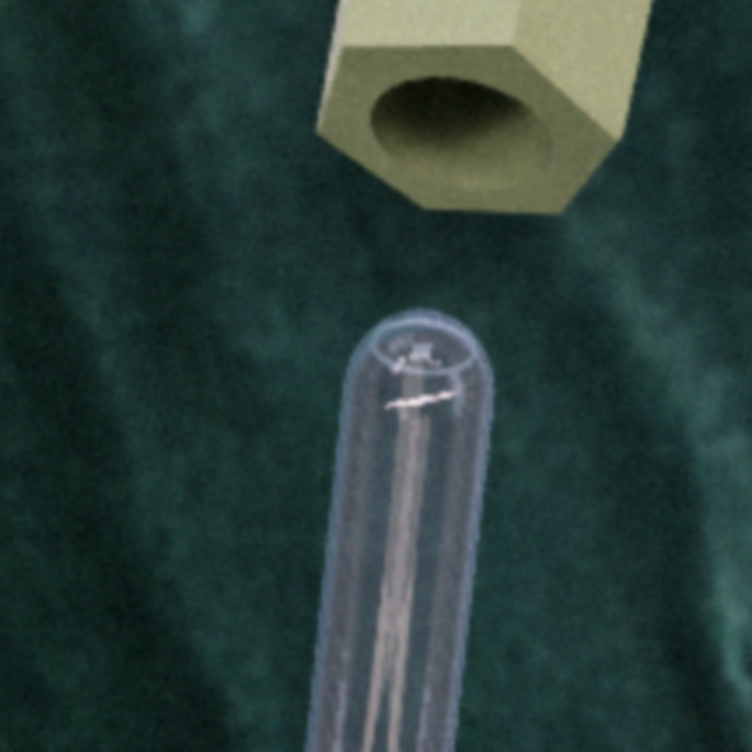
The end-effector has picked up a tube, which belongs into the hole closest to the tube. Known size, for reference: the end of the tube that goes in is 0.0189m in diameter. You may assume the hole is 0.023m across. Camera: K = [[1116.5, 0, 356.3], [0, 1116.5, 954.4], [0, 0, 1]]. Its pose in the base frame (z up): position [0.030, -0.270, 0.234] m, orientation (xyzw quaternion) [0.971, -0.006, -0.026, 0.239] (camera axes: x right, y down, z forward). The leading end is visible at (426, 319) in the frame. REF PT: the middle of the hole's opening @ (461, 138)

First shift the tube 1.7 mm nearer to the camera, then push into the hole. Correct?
No. That move goes the wrong way. Swing the tube's rear end 5 deg to the left and 6 deg further from the camera, pivoting on its leading end. Move the tube 1.7 mm further from the camera. Then guide it straight in.
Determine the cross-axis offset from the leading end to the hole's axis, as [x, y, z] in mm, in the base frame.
[-0.2, -0.5, -1.6]
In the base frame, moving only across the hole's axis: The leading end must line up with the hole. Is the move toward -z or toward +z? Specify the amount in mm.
-z, 1.6 mm
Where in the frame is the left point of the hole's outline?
(370, 116)
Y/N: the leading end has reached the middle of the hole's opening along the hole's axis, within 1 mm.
No
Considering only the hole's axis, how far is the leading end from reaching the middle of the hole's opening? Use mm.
21.8 mm
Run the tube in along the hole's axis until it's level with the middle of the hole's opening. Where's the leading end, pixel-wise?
(463, 130)
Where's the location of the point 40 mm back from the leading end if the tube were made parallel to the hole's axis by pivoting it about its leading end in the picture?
(363, 642)
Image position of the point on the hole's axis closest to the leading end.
(425, 324)
